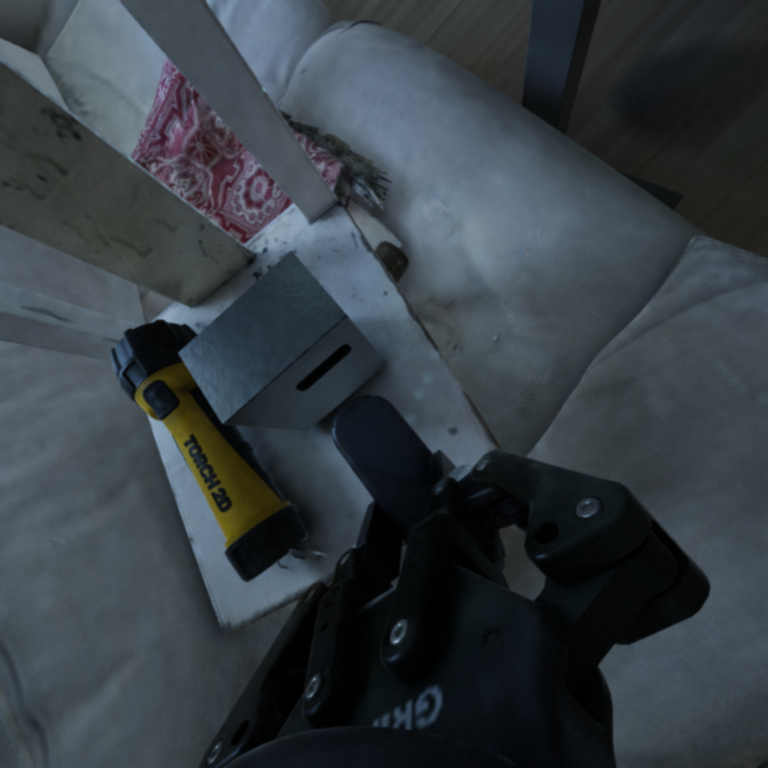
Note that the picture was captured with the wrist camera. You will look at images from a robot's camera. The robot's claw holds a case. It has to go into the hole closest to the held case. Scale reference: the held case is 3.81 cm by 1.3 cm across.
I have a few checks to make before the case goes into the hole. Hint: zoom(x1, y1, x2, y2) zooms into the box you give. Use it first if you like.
zoom(220, 260, 500, 540)
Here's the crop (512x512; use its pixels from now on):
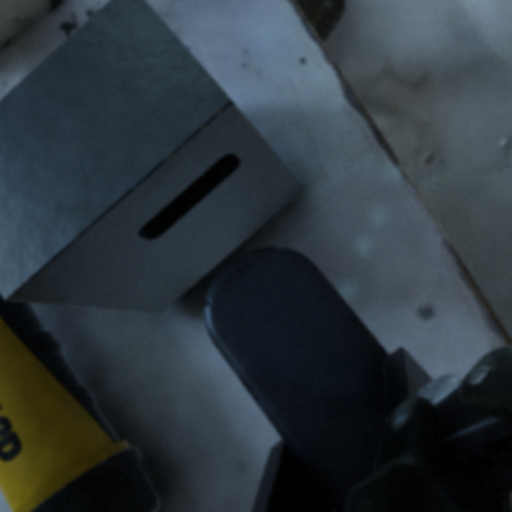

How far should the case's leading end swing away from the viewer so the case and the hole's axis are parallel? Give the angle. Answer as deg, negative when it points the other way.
1

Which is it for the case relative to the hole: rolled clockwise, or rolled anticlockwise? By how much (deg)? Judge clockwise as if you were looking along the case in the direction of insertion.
clockwise, 9°

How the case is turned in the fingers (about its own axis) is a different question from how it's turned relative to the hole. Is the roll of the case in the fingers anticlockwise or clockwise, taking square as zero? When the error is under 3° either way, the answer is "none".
clockwise

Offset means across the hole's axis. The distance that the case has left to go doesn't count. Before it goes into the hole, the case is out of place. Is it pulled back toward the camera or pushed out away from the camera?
Pushed out

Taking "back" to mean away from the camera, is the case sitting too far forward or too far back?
too far back
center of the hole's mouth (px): x=190, y=197
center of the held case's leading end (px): x=234, y=264
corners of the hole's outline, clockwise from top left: x=133, y=234, x=229, y=150, x=243, y=163, x=153, y=241
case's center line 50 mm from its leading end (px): x=337, y=398
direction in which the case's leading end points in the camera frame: [-0.61, -0.74, 0.26]
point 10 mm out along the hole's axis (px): x=208, y=221

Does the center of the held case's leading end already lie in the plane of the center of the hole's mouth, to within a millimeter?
no
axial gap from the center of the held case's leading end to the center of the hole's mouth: 25.0 mm
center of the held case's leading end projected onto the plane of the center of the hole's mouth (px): x=188, y=205
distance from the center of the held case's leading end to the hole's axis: 4.3 mm
